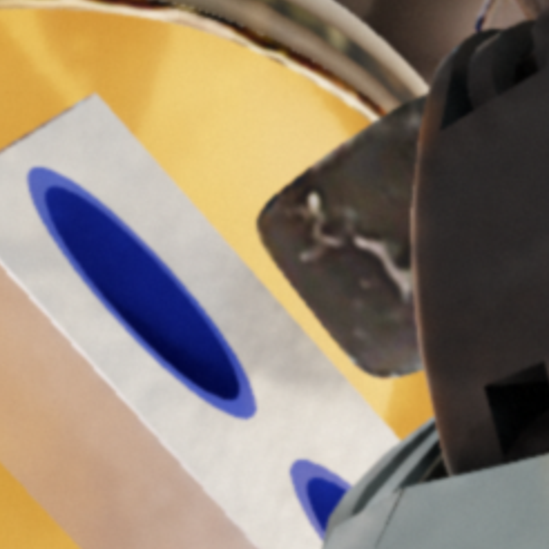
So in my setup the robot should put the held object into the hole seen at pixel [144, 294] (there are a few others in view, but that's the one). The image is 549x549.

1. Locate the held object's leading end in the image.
(307, 306)
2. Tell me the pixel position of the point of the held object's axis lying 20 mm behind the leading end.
(379, 266)
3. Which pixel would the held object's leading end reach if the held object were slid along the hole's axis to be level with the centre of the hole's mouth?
(295, 315)
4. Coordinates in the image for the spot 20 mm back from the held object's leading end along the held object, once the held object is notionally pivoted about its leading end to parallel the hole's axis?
(362, 265)
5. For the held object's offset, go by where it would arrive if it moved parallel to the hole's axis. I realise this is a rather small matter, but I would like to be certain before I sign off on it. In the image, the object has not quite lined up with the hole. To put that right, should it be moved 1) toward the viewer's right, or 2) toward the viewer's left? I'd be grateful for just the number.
2
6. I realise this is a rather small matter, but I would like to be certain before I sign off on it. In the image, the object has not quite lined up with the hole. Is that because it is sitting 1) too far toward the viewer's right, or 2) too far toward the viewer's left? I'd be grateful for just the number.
1
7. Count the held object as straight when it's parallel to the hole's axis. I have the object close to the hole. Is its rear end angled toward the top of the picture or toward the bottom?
Top
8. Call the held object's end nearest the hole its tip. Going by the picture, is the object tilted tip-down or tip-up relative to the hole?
tip-down
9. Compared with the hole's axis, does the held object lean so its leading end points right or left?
Left
